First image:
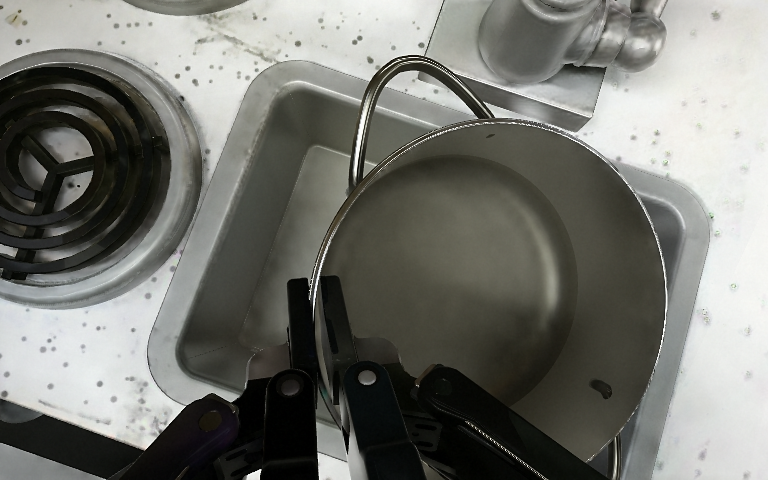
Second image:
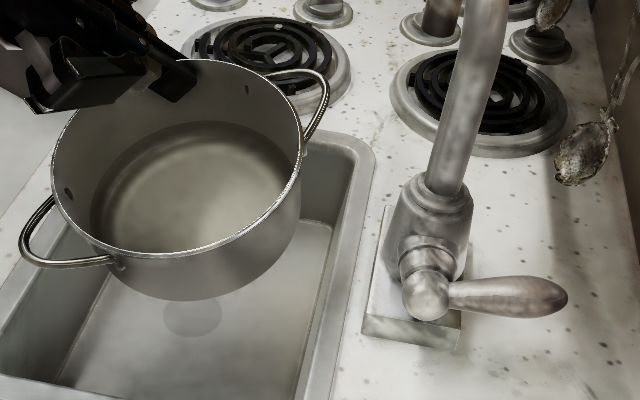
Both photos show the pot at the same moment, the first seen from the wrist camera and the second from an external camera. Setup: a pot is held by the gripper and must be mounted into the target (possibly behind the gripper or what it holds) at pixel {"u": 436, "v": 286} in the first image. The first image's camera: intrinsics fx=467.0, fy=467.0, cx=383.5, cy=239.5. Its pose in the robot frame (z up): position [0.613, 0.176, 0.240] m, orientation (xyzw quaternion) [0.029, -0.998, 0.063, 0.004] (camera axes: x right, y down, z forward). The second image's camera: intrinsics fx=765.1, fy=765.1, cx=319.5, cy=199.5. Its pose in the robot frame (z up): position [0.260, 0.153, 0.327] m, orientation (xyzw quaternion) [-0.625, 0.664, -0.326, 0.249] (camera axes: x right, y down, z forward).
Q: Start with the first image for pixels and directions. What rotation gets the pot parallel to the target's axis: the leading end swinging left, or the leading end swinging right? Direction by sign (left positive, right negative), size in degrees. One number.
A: -11
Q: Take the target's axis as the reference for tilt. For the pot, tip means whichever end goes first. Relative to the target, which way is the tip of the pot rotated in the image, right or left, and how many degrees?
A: Left, 11 degrees
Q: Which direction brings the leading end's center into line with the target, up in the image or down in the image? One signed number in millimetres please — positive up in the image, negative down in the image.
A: 0.7
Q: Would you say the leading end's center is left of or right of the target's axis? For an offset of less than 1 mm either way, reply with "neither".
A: neither
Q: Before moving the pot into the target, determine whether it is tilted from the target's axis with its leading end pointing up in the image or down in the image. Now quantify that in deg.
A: 10° up
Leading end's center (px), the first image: x=443, y=286
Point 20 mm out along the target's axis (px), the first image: x=442, y=284
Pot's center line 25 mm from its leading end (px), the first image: x=463, y=295
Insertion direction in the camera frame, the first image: [-0.01, 0.13, 0.99]
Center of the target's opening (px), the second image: x=201, y=239
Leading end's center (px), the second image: x=199, y=216
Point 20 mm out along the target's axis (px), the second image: x=201, y=215
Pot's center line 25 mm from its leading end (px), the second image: x=191, y=190
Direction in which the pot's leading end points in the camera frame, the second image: [0.06, 0.58, 0.81]
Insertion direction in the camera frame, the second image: [-0.08, 0.74, 0.66]
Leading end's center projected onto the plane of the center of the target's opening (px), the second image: x=200, y=240
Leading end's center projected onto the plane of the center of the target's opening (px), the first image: x=438, y=287
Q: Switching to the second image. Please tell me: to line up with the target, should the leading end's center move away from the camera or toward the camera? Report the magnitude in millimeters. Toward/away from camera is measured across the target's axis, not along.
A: 0.6 mm away
